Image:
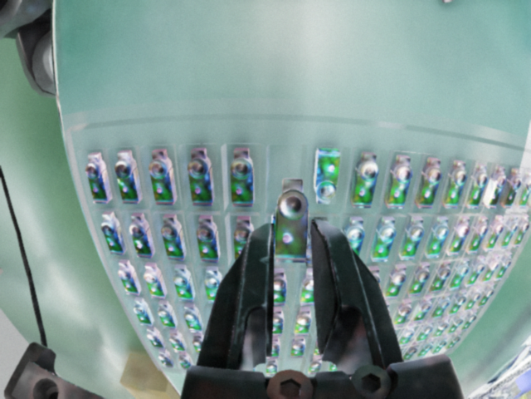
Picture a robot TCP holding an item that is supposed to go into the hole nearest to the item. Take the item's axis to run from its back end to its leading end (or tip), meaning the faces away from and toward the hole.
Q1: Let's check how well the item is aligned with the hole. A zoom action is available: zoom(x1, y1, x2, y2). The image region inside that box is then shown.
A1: zoom(190, 70, 390, 270)
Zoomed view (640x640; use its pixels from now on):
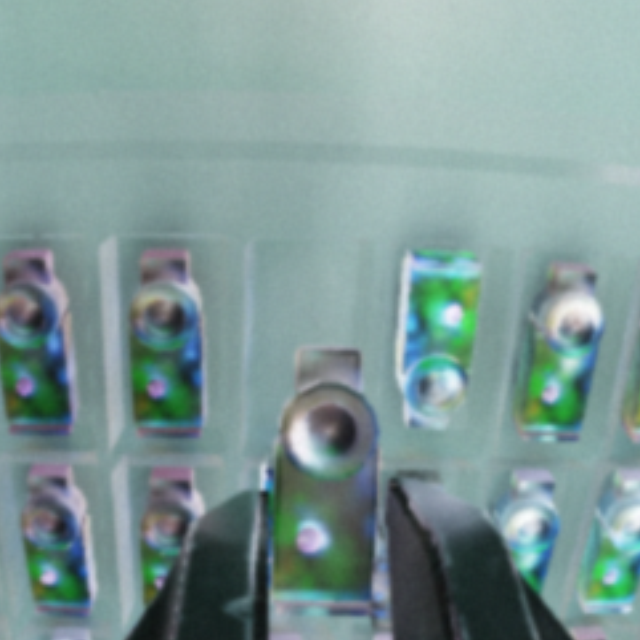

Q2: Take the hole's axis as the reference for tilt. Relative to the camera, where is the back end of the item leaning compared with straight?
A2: Toward the camera

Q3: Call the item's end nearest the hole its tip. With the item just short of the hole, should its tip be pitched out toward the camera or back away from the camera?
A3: Out toward the camera

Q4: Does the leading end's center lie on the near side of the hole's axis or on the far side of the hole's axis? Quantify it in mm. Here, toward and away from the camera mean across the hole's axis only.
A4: 0 mm

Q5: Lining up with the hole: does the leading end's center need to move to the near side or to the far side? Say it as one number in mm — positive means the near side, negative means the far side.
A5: 0
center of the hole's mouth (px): (305, 354)
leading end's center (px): (323, 474)
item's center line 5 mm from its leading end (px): (326, 481)
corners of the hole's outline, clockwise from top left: (244, 237), (376, 241), (357, 458), (240, 456)
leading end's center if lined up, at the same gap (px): (325, 475)
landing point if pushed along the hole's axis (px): (304, 353)
